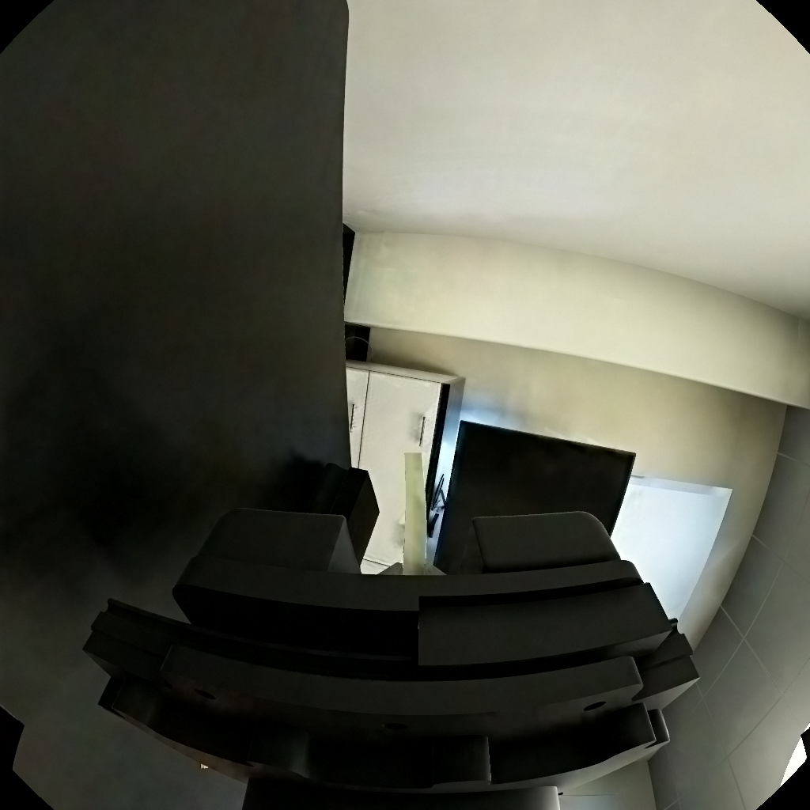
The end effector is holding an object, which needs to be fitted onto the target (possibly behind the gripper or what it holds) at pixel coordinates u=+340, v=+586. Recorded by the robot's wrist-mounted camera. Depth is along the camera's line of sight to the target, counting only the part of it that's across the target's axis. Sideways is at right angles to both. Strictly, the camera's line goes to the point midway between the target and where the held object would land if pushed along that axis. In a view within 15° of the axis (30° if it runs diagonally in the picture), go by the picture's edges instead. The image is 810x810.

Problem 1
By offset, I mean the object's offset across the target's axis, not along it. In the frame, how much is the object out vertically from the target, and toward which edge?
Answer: 28 mm, toward the top edge

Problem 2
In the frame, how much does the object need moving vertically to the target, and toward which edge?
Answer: 28 mm, toward the bottom edge

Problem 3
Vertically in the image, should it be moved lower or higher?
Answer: Lower

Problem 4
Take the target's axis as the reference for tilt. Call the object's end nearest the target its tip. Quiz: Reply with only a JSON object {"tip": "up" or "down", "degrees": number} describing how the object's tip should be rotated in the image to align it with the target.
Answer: {"tip": "up", "degrees": 13}

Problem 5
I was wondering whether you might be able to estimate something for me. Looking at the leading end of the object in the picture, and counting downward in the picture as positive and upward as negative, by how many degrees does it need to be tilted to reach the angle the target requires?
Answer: -13°

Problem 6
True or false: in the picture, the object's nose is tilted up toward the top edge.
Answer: False

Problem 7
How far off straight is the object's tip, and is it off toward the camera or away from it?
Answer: 6°, toward the camera

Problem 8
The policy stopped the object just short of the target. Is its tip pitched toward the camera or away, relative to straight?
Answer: Its tip is pitched toward the camera.
